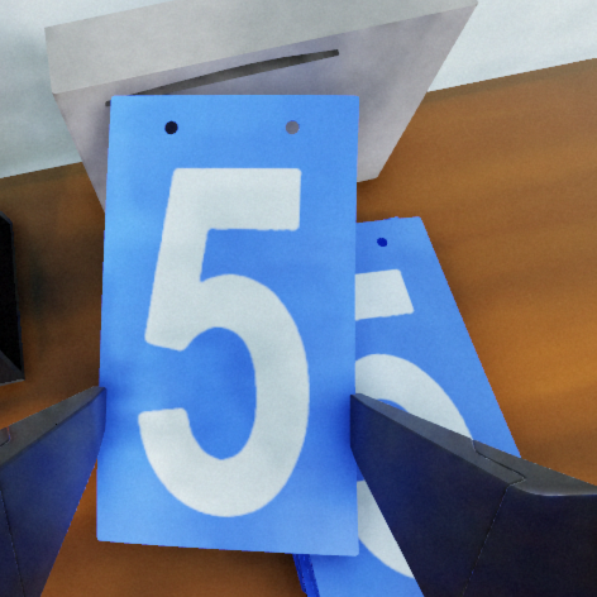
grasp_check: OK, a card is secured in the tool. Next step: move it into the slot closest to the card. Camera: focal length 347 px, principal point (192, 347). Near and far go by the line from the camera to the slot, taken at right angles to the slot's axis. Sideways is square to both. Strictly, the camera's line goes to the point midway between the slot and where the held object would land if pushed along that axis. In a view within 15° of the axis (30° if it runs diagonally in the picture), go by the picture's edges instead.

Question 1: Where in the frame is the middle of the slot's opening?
(222, 75)

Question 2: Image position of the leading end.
(231, 92)

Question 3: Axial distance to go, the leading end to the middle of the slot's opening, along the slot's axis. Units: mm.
12.9 mm

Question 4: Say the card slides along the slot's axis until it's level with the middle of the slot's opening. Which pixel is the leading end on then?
(222, 65)

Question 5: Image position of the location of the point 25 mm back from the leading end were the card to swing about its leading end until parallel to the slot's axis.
(252, 152)

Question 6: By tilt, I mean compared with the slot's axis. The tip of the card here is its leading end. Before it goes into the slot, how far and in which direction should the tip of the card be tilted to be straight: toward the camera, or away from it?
9° away from the camera

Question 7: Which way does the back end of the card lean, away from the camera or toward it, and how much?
Away from the camera, 9 degrees.

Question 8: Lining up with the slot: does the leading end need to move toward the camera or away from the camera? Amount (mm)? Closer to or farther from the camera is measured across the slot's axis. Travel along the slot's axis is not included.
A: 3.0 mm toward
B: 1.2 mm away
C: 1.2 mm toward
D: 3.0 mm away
D

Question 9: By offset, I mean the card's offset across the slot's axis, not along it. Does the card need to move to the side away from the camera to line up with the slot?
Yes

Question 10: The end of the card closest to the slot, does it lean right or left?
It leans right.

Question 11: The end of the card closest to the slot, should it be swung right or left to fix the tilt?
It should be swung left.
